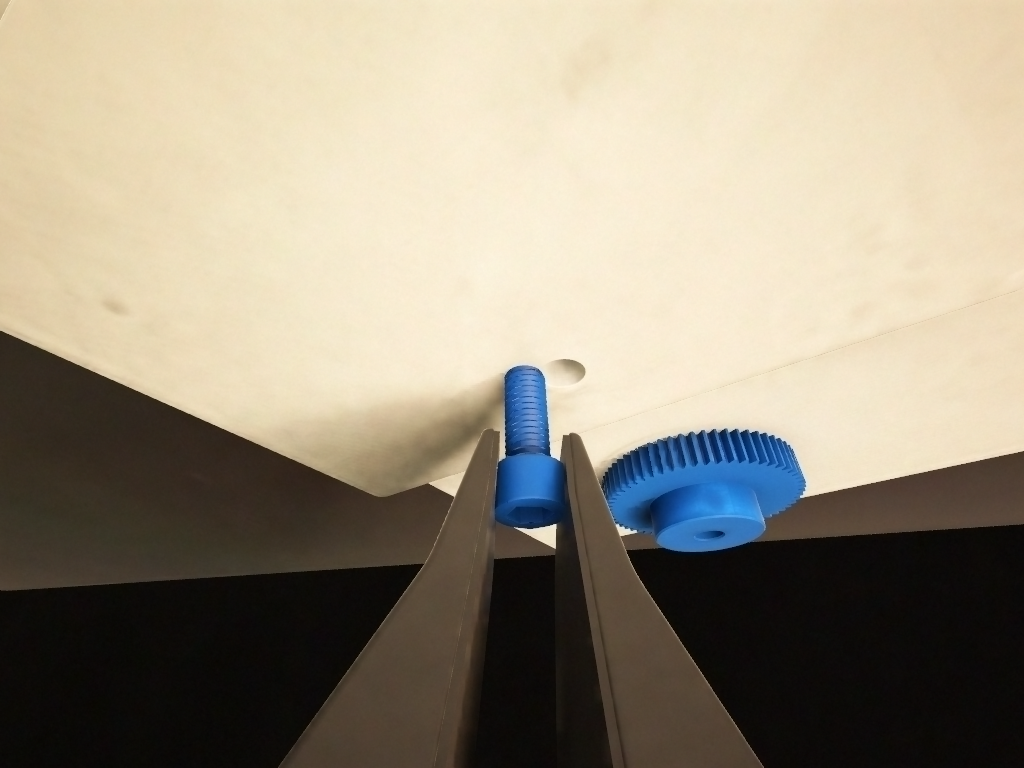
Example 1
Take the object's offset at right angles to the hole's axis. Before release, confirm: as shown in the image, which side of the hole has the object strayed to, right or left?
Left

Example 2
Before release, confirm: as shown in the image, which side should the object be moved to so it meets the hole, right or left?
Right

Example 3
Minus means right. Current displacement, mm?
8 mm
